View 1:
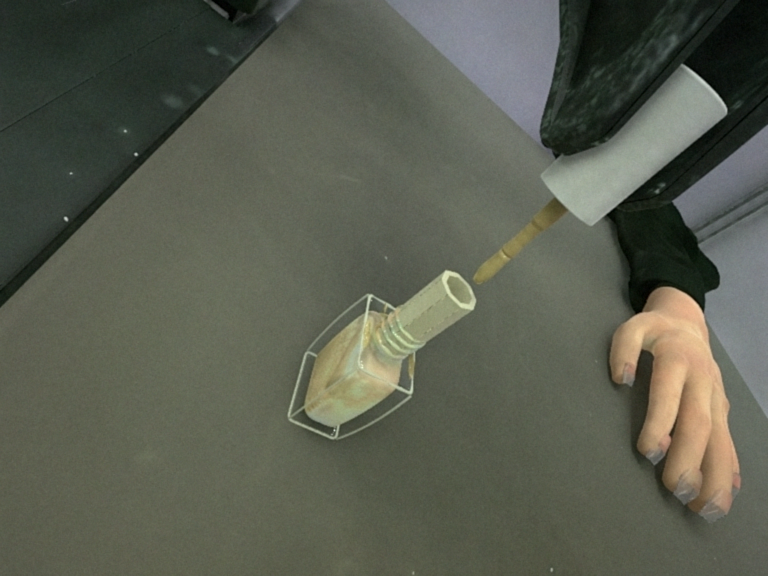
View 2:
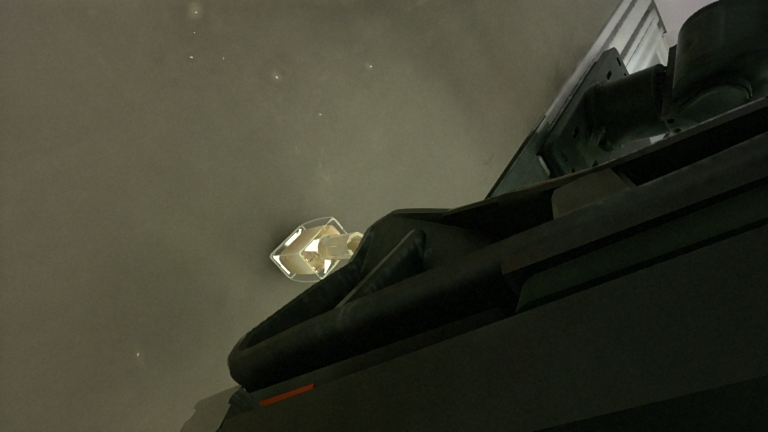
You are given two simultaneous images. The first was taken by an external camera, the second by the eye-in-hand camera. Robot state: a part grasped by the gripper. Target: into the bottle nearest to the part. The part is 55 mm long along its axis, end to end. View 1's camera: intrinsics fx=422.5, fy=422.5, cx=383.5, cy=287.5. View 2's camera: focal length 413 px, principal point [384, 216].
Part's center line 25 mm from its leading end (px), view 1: [558, 207]
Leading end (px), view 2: [348, 244]
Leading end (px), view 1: [476, 280]
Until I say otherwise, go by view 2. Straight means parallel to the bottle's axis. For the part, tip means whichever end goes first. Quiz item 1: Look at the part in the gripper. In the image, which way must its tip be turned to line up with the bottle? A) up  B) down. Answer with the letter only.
B
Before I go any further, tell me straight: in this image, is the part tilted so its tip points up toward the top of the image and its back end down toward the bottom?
Yes
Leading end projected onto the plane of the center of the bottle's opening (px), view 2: [345, 245]
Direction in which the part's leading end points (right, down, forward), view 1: [-0.58, 0.62, 0.53]
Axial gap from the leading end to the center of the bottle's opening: 2.0 mm
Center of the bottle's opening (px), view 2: [357, 244]
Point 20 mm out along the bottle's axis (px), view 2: [385, 241]
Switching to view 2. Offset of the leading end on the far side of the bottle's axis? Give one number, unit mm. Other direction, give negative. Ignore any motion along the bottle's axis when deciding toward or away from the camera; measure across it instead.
-5.9
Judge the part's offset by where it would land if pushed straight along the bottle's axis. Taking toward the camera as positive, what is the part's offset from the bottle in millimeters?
5.9 mm
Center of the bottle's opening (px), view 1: [459, 289]
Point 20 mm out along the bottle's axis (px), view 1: [527, 238]
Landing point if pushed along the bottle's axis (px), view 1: [470, 285]
